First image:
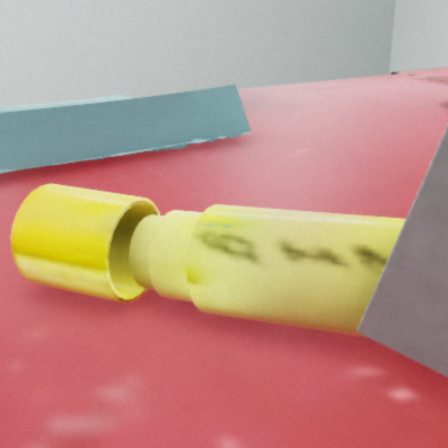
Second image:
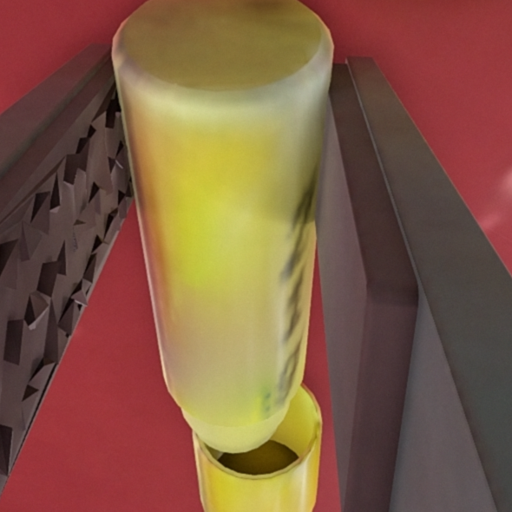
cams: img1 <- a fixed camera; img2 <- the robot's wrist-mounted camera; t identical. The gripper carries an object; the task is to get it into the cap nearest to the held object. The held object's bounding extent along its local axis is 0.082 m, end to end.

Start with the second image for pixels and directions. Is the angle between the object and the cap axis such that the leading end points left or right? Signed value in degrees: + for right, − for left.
-1
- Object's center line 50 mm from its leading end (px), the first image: [361, 275]
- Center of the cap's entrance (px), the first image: [136, 250]
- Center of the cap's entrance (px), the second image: [257, 421]
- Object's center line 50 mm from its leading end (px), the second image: [229, 230]

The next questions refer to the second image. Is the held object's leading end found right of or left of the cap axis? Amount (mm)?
Left, 3.9 mm

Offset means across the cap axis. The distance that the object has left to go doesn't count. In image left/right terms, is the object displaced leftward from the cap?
Yes
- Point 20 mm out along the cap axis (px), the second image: [255, 355]
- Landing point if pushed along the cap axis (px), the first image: [146, 250]
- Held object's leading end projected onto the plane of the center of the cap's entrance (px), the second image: [236, 412]
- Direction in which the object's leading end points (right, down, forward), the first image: [-0.92, -0.10, 0.37]
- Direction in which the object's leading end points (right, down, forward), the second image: [-0.03, 0.72, 0.70]
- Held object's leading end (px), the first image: [150, 251]
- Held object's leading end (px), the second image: [236, 408]

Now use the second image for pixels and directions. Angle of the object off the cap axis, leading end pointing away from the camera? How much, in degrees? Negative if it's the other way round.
+5

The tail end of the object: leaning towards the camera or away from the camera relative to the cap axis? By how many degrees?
Towards, 5 degrees

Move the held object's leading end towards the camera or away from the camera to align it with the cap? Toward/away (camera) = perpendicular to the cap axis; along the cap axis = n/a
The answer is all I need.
Towards

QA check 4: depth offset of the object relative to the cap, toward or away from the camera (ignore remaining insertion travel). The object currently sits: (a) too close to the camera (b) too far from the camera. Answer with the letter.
b
